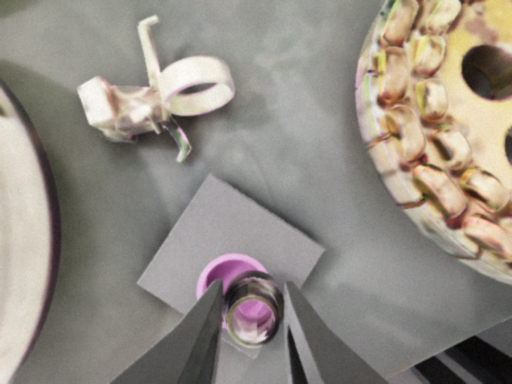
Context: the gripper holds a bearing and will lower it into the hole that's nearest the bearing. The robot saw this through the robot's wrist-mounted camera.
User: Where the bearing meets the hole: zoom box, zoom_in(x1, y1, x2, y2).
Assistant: zoom_in(130, 194, 320, 384)
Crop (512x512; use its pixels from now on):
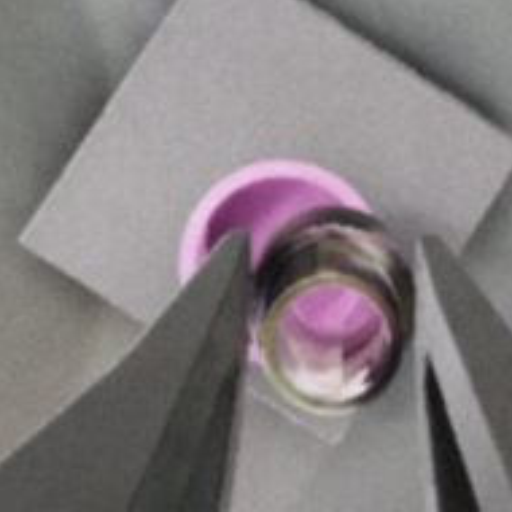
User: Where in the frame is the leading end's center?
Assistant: [332, 284]
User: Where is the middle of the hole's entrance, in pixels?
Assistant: [281, 262]
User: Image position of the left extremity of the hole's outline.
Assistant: [195, 258]
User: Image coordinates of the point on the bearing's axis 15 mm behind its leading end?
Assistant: [331, 329]
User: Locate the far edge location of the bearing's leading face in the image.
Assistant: [328, 364]
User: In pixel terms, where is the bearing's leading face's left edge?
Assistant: [252, 279]
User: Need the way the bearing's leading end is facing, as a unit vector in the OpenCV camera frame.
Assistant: [0.00, -0.01, 1.00]
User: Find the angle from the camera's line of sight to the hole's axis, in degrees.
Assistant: 19°
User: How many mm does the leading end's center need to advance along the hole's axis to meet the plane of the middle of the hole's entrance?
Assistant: 14.8 mm
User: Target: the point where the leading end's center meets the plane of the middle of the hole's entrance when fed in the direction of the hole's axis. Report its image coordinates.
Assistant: [331, 252]
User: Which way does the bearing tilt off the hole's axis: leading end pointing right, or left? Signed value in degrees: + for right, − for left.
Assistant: +1
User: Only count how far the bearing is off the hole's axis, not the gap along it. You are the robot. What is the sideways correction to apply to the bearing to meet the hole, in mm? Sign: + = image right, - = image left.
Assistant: -8.5 mm
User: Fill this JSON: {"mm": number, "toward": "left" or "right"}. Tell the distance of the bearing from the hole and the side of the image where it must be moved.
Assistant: {"mm": 8.5, "toward": "left"}
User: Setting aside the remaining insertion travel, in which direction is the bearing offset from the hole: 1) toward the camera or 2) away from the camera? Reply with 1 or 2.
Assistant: 1
